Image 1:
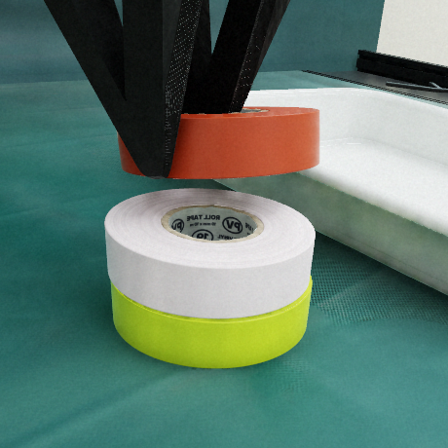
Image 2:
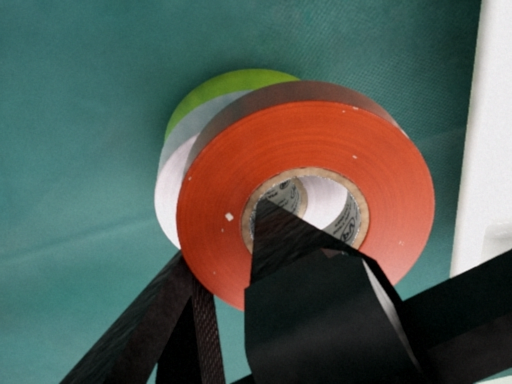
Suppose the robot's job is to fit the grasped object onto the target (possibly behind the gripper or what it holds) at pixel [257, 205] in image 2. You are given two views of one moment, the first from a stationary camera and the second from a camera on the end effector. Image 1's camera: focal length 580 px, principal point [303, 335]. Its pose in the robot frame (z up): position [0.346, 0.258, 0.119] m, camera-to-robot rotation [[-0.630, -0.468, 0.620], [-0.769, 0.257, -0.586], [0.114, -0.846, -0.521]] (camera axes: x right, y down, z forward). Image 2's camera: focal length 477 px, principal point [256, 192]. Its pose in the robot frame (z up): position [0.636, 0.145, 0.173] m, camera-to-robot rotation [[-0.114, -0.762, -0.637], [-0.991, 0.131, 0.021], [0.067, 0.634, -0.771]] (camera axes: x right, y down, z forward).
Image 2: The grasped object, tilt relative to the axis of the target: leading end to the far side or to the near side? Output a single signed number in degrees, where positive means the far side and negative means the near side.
11

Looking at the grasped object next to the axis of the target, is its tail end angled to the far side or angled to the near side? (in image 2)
near side
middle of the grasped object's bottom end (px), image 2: [297, 193]
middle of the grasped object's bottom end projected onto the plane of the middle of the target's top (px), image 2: [292, 165]
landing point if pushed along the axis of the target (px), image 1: [221, 202]
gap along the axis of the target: 15.5 mm
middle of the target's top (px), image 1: [213, 221]
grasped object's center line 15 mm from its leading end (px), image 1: [219, 122]
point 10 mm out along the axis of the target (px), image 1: [213, 195]
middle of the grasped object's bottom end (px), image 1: [222, 163]
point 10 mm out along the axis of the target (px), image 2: [259, 224]

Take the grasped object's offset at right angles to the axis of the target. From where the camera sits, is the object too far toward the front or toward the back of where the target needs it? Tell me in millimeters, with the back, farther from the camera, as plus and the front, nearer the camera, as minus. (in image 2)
-16.0 mm
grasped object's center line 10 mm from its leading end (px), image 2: [301, 209]
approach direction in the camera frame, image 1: [-0.11, 0.85, 0.52]

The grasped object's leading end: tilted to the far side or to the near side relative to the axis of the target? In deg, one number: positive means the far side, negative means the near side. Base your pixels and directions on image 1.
-9

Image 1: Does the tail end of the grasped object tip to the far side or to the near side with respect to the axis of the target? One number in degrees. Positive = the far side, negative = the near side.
9
